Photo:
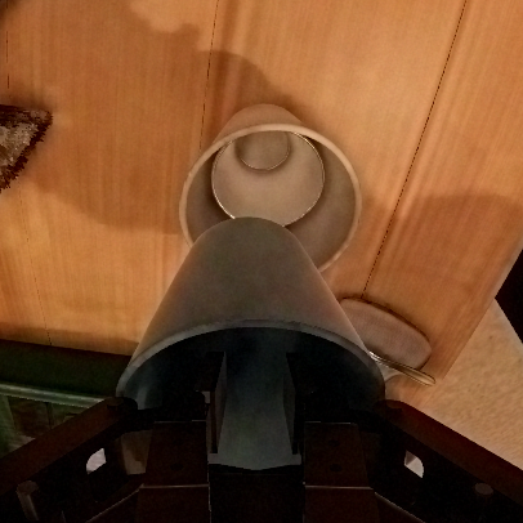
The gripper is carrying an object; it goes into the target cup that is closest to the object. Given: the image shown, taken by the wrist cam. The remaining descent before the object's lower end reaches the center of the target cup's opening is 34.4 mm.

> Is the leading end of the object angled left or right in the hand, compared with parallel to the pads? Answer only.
left

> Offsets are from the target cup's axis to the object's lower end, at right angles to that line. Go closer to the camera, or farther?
Closer.

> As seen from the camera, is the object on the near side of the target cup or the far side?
far

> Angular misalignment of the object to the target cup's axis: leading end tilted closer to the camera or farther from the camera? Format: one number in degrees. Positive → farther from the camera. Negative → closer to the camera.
-1

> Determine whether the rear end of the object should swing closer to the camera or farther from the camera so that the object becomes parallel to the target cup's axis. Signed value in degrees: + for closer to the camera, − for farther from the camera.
1

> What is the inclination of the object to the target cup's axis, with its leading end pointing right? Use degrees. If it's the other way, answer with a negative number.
0
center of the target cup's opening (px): (271, 215)
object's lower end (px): (246, 265)
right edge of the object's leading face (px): (304, 262)
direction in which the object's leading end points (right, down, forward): [-0.07, -0.70, 0.71]
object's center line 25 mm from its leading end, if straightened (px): (247, 302)
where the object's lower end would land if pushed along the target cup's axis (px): (246, 226)
